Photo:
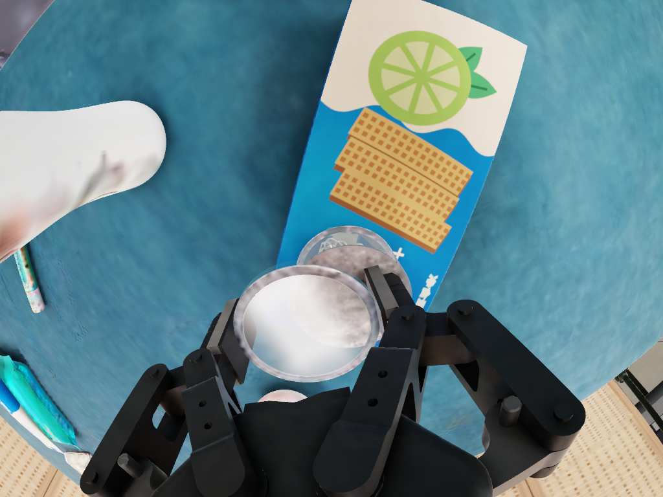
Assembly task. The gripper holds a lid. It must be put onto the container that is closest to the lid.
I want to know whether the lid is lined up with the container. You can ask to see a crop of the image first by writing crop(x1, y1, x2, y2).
crop(100, 100, 410, 410)
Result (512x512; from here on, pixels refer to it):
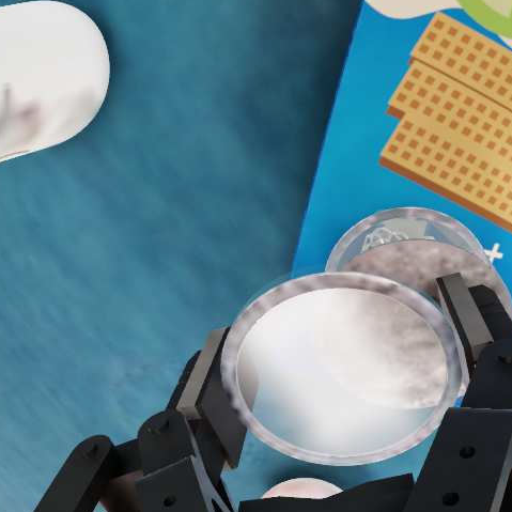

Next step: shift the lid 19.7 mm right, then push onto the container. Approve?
No. Swing the lid's tail end 3° left, pivoting on its leading end. Then make that move, and push it straight on.

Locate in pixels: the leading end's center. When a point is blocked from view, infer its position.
(341, 368)

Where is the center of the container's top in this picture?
(413, 333)

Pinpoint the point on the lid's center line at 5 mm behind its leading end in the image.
(341, 380)

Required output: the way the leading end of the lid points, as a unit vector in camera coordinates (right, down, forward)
[-0.07, -0.38, 0.92]

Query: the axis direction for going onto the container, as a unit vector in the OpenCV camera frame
[-0.02, -0.39, 0.92]

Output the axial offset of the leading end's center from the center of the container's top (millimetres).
15.4 mm

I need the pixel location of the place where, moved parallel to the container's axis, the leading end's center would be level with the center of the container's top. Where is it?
(344, 336)
